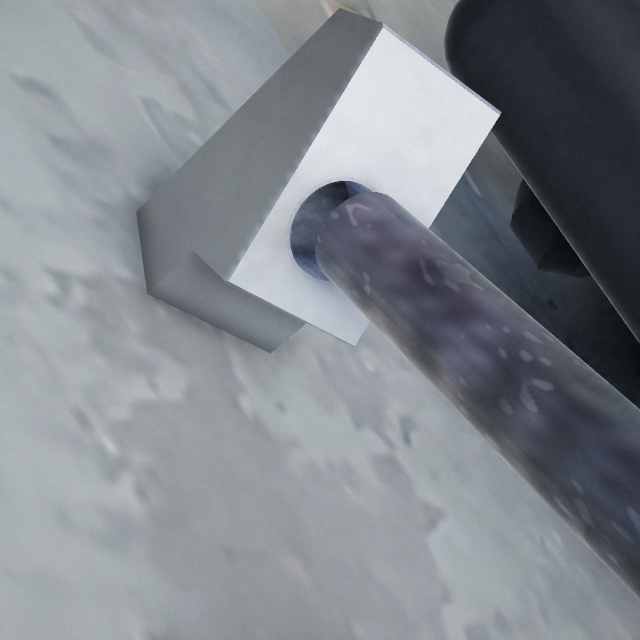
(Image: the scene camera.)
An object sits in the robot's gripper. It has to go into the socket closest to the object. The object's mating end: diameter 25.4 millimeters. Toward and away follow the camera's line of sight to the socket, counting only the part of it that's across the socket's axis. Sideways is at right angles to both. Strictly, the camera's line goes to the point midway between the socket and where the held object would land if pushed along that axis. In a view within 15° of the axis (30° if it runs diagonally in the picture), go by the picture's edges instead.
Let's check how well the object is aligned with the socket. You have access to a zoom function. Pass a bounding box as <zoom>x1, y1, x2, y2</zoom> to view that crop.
<zoom>230, 110, 590, 470</zoom>
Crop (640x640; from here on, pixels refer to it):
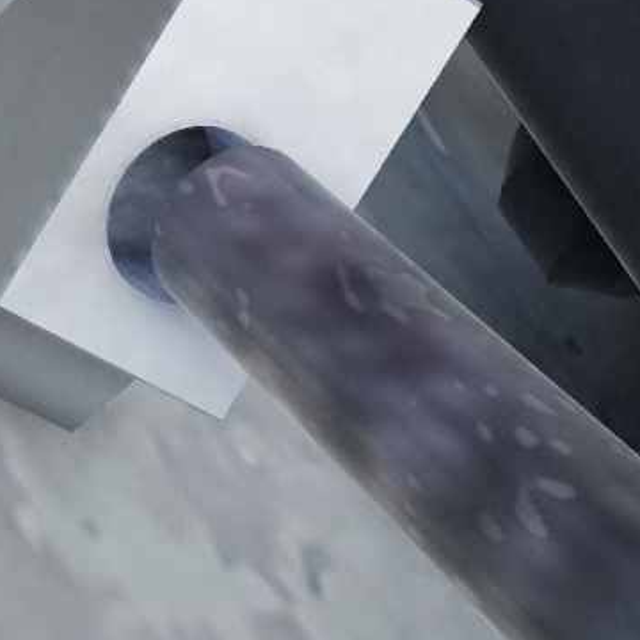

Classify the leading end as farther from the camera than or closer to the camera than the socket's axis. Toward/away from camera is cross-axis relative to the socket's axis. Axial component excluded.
Farther

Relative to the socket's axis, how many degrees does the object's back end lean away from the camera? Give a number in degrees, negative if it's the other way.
+8

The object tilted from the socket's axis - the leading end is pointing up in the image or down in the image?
Up

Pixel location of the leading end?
[229, 225]

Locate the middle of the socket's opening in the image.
[191, 216]

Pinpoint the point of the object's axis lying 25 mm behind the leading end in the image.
[322, 313]

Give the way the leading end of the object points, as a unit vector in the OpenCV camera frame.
[-0.46, -0.52, 0.72]

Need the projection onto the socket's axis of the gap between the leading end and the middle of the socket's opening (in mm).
2

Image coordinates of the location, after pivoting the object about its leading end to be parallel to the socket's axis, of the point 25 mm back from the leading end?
[317, 287]

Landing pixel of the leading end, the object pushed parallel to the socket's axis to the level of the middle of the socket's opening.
[221, 220]
